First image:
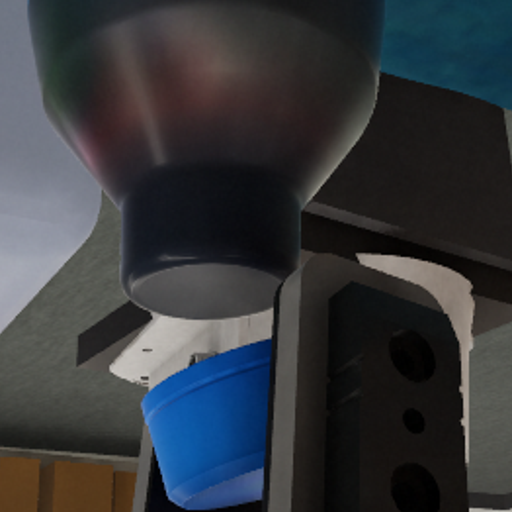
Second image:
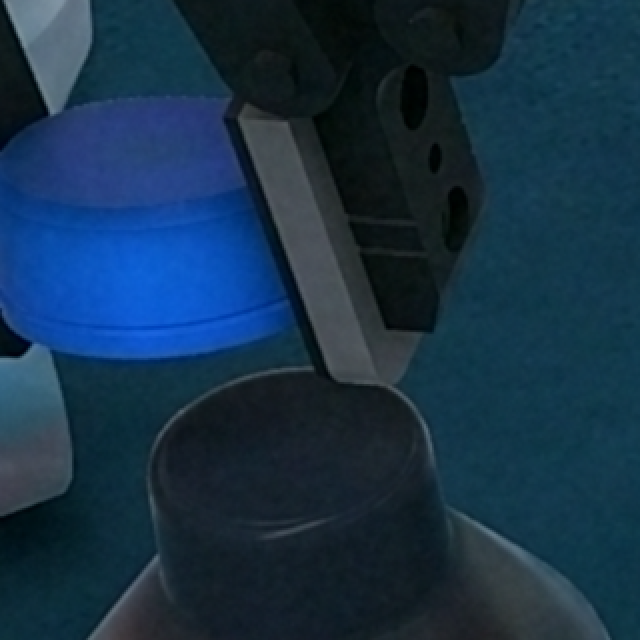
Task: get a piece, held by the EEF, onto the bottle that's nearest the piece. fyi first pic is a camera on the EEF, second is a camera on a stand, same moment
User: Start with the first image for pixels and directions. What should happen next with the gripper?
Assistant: Tilt the piece's tail end 13° to the left and 3° nearer to the camera, pivoting on its leading end. Shift the piece 7.3 mm to the left and 7.6 mm further from the camera. Then push it straight on.
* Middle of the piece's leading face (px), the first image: x=262, y=373
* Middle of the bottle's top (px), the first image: x=210, y=293
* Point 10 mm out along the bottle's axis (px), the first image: x=211, y=355
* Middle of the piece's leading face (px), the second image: x=177, y=289
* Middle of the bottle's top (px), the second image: x=285, y=443
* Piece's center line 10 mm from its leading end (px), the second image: x=165, y=194
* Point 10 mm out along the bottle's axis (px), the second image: x=270, y=362
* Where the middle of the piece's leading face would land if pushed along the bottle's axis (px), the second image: x=201, y=413
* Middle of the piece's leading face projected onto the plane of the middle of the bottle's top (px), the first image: x=259, y=272
